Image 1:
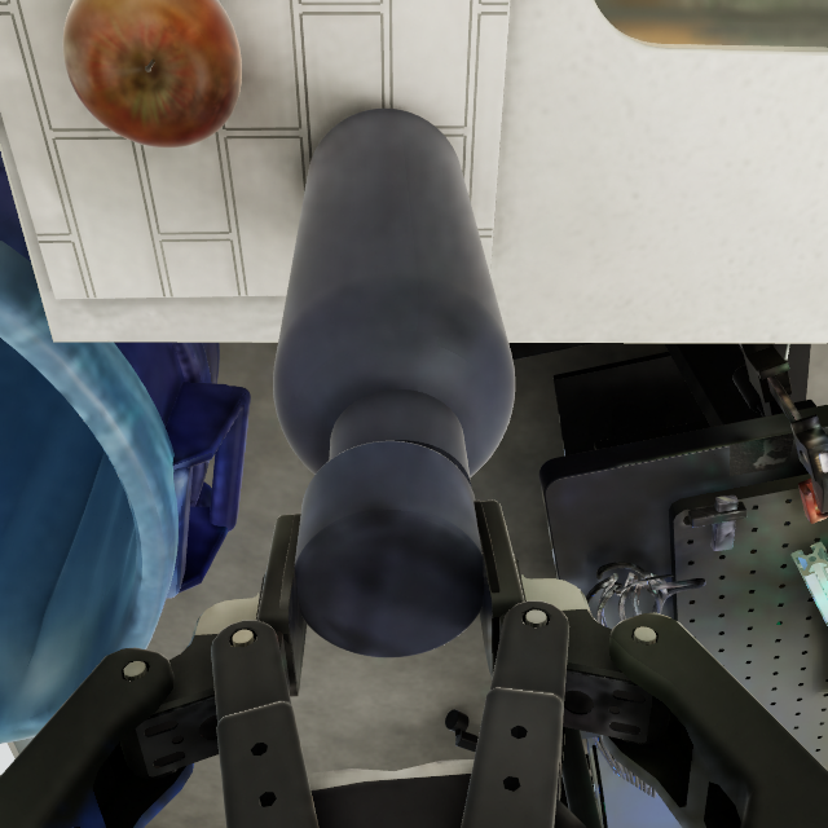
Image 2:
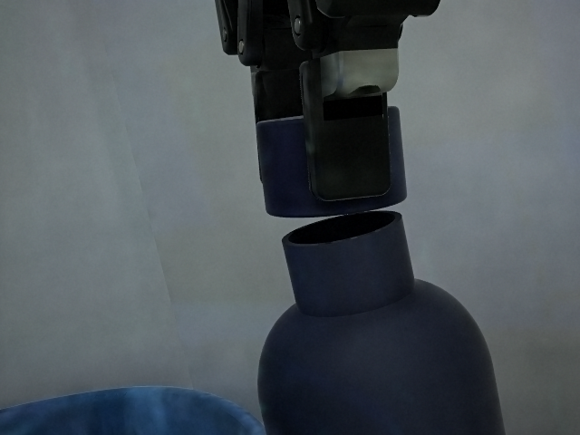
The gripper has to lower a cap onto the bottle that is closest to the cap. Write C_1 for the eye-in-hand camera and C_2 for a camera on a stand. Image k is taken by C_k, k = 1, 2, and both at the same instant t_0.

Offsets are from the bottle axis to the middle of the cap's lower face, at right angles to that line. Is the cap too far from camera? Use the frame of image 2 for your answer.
Yes
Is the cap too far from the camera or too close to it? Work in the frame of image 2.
Too far from the camera, by 2.9 mm.
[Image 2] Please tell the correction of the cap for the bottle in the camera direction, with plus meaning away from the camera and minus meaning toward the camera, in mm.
-2.9 mm
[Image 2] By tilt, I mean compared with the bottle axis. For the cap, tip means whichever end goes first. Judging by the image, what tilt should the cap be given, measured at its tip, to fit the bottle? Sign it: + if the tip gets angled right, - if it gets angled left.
6°
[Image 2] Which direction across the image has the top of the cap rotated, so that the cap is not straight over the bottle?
Right
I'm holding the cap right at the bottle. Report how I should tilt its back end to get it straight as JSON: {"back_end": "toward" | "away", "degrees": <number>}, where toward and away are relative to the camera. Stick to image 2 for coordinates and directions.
{"back_end": "toward", "degrees": 2}
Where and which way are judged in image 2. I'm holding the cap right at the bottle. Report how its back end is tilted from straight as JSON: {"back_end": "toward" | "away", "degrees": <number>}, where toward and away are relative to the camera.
{"back_end": "away", "degrees": 2}
